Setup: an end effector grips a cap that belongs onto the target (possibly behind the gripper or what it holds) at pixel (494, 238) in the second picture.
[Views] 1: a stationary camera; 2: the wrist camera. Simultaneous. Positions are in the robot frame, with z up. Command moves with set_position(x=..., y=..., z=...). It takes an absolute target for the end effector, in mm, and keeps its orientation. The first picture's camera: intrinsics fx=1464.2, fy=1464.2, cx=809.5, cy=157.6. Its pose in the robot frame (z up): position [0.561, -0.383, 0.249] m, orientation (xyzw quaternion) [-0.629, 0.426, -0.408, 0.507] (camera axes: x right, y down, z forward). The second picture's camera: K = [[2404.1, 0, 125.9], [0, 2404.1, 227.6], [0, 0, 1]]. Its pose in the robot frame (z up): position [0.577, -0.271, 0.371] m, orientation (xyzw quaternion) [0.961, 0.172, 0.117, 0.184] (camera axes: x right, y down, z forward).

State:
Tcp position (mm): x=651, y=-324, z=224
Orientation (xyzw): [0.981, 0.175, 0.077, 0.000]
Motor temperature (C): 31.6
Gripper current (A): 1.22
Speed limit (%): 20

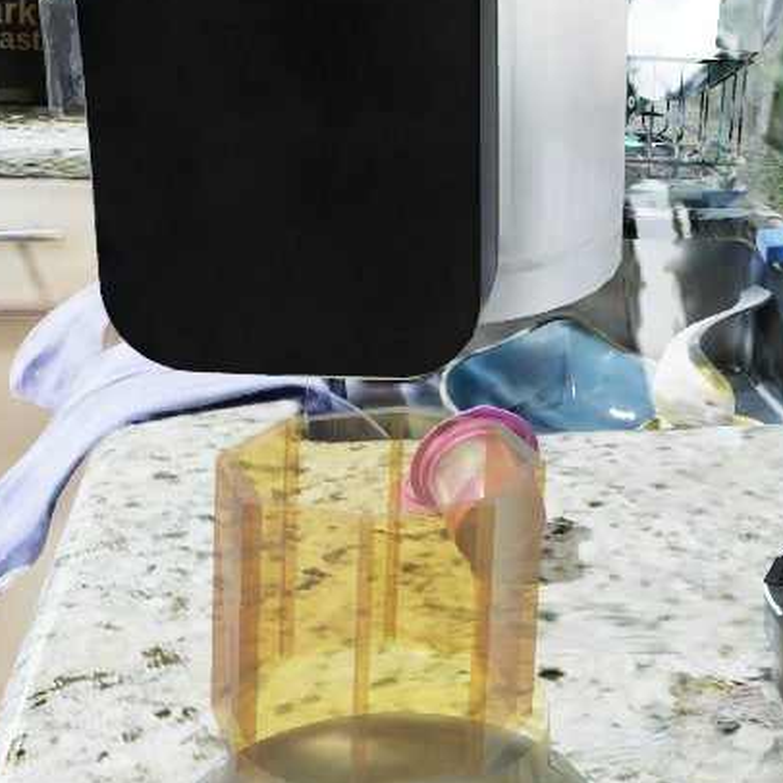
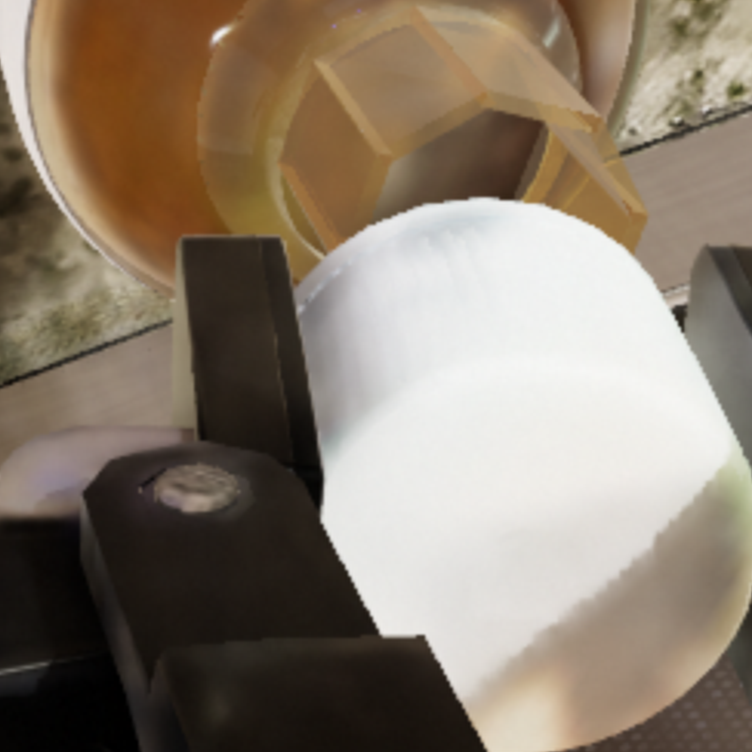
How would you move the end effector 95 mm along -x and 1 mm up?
set_position(x=556, y=-324, z=225)
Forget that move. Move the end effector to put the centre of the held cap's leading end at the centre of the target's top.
set_position(x=657, y=-319, z=204)
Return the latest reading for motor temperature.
31.6 C
